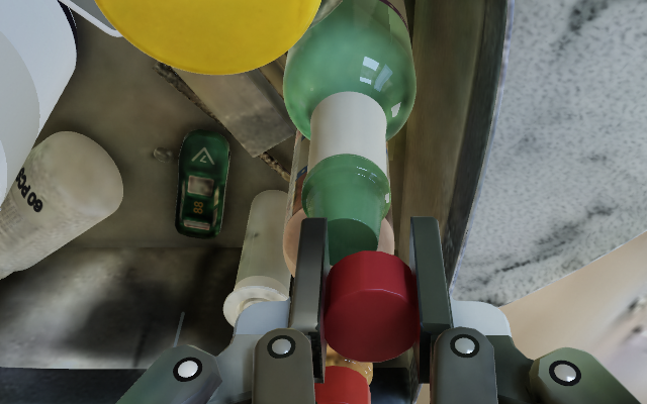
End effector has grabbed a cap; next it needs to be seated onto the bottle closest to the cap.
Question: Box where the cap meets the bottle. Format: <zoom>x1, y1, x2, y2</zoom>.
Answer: <zoom>260, 190, 450, 380</zoom>
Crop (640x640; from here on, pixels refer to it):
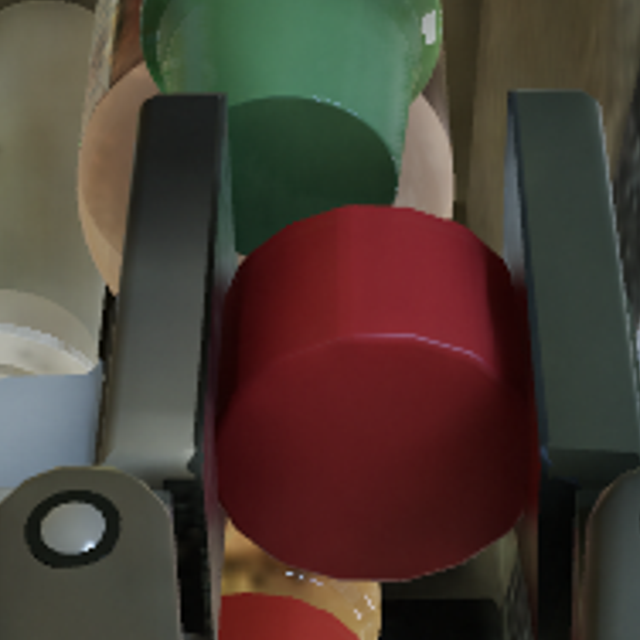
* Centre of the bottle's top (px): [285, 182]
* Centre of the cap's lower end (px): [370, 327]
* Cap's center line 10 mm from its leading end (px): [374, 420]
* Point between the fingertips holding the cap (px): [370, 183]
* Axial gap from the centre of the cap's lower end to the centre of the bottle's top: 12.4 mm
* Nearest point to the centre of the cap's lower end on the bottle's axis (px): [283, 295]

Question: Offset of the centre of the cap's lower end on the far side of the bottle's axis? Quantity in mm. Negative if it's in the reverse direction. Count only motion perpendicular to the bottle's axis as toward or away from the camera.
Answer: 3.2

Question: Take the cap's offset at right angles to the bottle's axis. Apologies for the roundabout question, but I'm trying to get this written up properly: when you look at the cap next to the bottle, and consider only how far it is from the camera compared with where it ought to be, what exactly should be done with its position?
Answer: Move it closer to the camera

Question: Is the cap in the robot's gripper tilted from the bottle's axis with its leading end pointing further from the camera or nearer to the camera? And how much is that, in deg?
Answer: Further, 5°

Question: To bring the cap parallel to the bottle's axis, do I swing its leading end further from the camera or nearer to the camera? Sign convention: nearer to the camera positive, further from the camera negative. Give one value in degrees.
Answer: 5
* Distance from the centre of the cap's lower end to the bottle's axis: 7.2 mm
